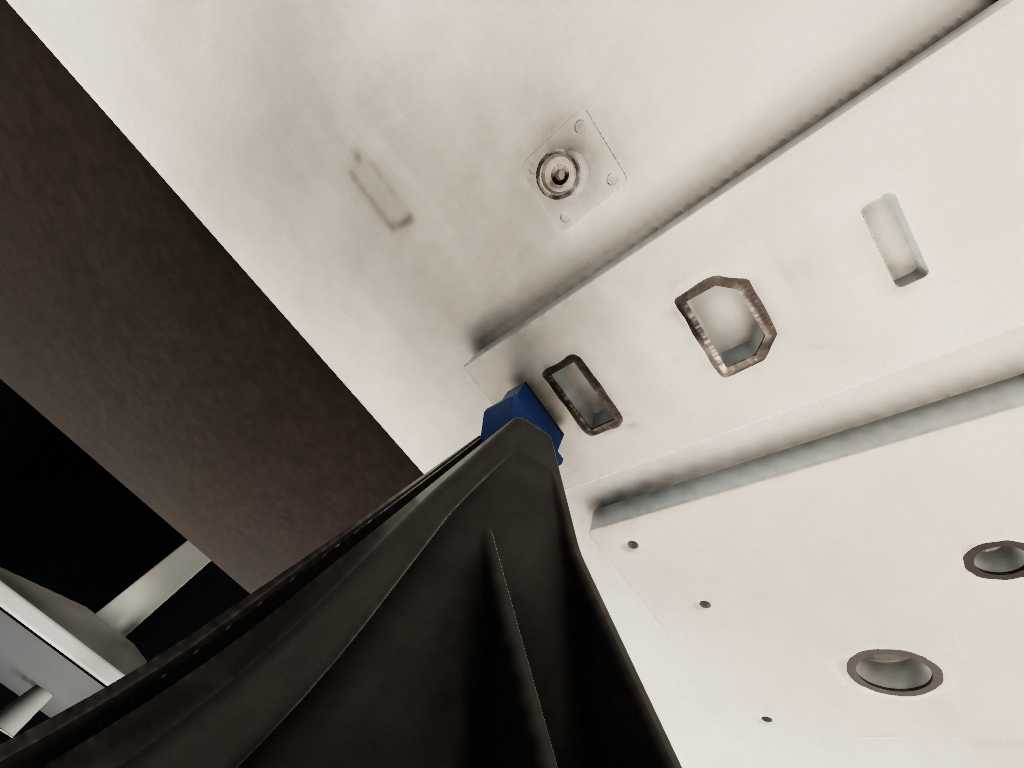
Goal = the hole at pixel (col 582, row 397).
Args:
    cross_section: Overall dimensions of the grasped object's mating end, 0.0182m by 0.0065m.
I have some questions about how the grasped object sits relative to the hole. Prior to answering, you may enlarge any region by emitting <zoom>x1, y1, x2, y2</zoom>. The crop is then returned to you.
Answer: <zoom>400, 320, 620, 540</zoom>
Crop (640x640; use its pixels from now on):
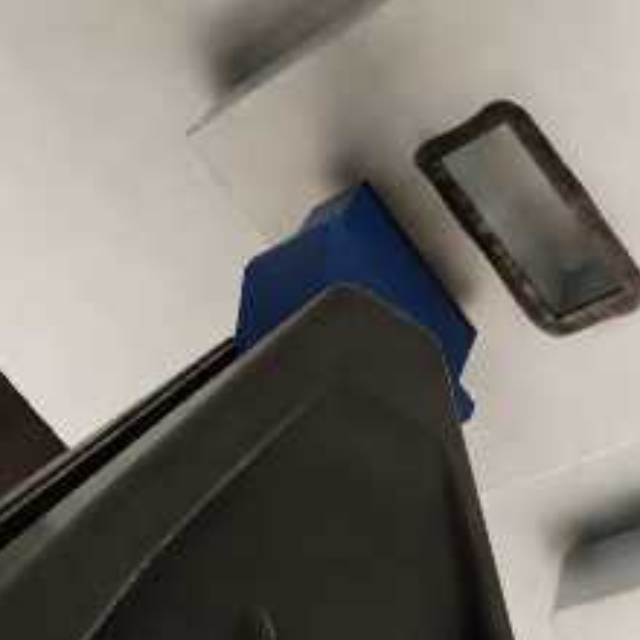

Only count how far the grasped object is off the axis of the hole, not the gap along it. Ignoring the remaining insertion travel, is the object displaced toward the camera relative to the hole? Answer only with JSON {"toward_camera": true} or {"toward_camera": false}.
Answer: {"toward_camera": false}

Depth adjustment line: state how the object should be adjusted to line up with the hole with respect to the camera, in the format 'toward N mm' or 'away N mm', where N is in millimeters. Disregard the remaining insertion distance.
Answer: toward 9 mm

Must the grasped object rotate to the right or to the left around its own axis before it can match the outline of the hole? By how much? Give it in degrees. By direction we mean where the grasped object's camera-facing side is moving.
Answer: 1 degree left

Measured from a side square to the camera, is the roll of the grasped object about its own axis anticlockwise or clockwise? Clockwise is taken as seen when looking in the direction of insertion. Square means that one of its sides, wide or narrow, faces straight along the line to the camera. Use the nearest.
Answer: clockwise
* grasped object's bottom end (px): (395, 270)
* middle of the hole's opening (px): (531, 224)
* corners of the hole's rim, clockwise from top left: (436, 160), (506, 120), (626, 289), (555, 320)
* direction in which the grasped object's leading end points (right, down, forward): [0.32, -0.45, 0.83]
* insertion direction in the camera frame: [0.30, -0.46, 0.83]
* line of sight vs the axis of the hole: 31 degrees
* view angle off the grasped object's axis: 35 degrees
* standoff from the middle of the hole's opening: 3 mm
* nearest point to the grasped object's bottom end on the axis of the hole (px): (527, 238)
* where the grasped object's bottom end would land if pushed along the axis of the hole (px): (402, 256)
